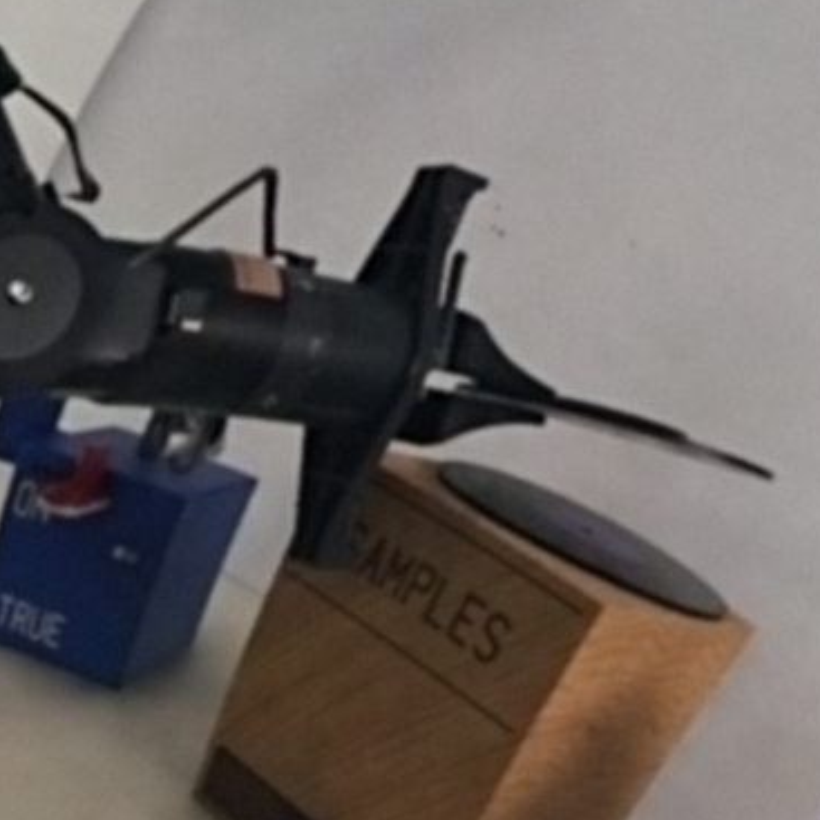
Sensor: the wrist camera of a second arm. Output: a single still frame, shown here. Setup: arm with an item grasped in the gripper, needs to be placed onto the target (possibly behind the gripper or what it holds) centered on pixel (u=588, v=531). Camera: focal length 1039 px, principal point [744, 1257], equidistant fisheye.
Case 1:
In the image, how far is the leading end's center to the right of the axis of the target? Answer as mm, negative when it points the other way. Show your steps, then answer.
Leading end at [614, 431], target at [588, 531]
Gap along the axis ≈ 46.2 mm
Pushed straight on, it lands at [562, 513]
Its miss has a component of 31.4 px to the left
Scale that way ≈ 2.14 px/mm
Offset = 31.4 / 2.14 = 14.7 mm
Answer: -14.7
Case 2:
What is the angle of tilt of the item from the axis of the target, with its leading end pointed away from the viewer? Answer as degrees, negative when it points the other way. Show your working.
If it were straight, the item would be seen about 87° from end-on
It's seen about 92° from end-on
Its upper end leans 92 - 87 = 5° away from the viewer, so its leading end points toward the viewer
Answer: -5
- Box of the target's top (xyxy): [439, 459, 728, 615]
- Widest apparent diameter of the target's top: 325 px
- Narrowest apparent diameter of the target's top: 50 px
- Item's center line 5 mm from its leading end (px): [618, 422]
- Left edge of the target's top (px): [441, 460]
